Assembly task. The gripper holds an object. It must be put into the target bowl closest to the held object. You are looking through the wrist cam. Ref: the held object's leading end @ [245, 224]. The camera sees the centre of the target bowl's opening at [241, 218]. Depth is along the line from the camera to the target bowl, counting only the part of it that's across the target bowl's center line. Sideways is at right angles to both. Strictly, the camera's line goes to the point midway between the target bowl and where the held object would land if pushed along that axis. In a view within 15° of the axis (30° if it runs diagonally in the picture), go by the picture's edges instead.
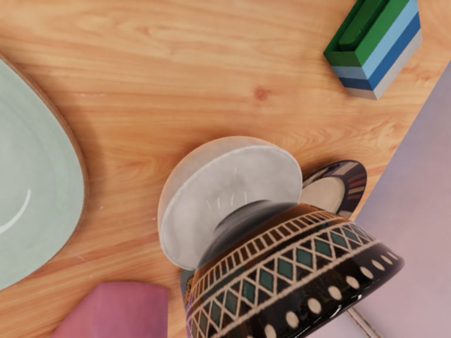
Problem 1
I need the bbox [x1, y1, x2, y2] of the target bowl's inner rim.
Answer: [164, 149, 300, 269]
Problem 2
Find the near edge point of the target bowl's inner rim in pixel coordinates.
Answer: [206, 168]
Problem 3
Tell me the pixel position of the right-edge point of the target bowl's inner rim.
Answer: [299, 175]
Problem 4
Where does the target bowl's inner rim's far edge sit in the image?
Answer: [262, 246]
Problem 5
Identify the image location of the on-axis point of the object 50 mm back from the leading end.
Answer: [289, 301]
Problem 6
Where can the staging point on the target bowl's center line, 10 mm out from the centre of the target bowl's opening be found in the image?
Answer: [248, 227]
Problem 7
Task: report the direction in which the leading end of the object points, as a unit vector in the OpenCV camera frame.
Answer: [-0.39, -0.64, 0.66]
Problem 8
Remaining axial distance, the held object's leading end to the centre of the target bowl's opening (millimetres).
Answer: 6.5 mm
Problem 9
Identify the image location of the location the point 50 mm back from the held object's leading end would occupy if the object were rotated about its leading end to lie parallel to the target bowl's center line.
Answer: [295, 294]
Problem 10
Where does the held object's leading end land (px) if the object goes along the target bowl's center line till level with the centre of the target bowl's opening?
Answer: [241, 217]
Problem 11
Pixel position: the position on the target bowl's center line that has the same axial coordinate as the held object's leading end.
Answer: [246, 224]
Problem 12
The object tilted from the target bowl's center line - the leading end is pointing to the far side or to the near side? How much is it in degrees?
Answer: Near side, 10°
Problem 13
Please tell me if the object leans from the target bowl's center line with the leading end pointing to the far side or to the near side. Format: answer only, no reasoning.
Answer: Near side
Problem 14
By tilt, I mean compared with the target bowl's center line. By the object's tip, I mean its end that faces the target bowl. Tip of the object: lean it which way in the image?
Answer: Left
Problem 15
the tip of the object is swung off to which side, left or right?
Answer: right
